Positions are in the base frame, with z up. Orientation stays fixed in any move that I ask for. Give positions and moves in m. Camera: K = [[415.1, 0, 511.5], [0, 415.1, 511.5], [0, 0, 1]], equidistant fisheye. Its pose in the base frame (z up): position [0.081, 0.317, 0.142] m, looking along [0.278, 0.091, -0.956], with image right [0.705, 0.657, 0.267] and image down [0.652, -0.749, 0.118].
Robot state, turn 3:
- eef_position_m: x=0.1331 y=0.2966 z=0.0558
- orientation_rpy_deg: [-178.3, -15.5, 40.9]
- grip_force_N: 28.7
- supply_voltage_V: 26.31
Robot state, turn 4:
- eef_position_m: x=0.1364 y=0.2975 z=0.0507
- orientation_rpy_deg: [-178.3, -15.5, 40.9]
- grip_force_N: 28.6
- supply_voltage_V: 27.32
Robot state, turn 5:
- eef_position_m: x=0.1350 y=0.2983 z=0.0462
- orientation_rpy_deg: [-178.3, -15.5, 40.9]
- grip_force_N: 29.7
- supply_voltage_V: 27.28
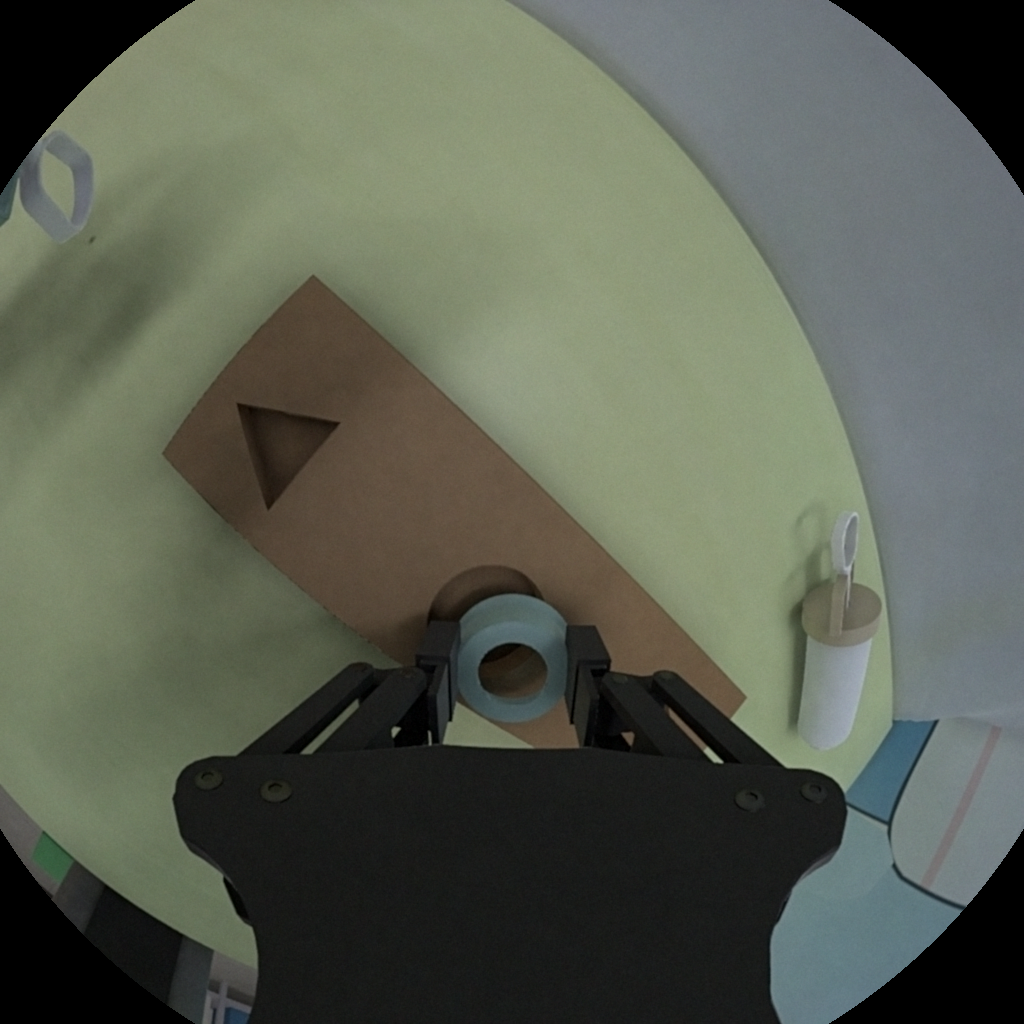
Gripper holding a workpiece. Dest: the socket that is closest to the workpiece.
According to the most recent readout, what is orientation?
[-178.3, -15.5, 40.9]
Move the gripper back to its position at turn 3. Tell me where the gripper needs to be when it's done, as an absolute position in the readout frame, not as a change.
x=0.1331 y=0.2966 z=0.0558
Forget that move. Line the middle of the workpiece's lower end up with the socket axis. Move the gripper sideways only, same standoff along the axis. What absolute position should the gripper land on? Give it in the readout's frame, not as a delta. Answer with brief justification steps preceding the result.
Now at x=0.1350 y=0.2983 z=0.0462
Move by x=-0.0089 y=0.0015 z=0.0000
x: 0.1350 - 0.0089 = 0.1261
y: 0.2983 + 0.0015 = 0.2998
z: 0.0462 + 0.0000 = 0.0462
Answer: x=0.1261 y=0.2998 z=0.0462
